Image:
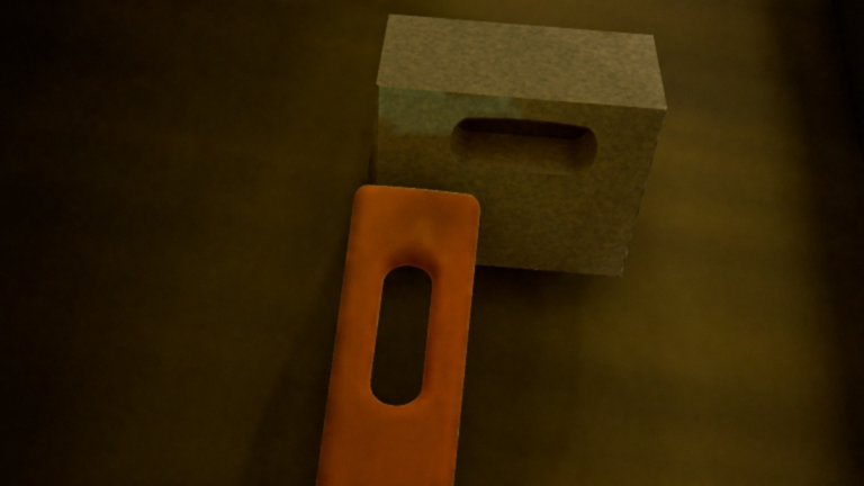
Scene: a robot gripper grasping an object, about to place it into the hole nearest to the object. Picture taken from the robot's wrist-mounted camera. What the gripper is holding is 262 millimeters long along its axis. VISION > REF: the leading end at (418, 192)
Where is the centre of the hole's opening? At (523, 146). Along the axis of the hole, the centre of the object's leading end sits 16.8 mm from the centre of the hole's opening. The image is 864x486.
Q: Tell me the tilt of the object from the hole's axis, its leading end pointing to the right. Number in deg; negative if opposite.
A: 1.5
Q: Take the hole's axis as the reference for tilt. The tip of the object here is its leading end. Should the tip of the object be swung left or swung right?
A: It should be swung left.
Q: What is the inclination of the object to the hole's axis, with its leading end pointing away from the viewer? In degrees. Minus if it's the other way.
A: -16.5
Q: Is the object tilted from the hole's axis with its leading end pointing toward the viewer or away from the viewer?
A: toward
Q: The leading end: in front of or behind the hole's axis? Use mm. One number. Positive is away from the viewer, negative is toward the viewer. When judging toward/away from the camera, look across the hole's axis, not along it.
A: -1.4
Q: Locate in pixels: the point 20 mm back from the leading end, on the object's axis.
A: (406, 291)
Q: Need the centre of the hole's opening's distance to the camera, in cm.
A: 18.7 cm
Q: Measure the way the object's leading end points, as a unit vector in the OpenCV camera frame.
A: [0.09, -0.86, 0.50]
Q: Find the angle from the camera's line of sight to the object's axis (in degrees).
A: 57.3
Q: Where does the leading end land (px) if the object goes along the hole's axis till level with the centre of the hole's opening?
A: (424, 135)
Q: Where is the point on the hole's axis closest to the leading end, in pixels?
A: (523, 203)
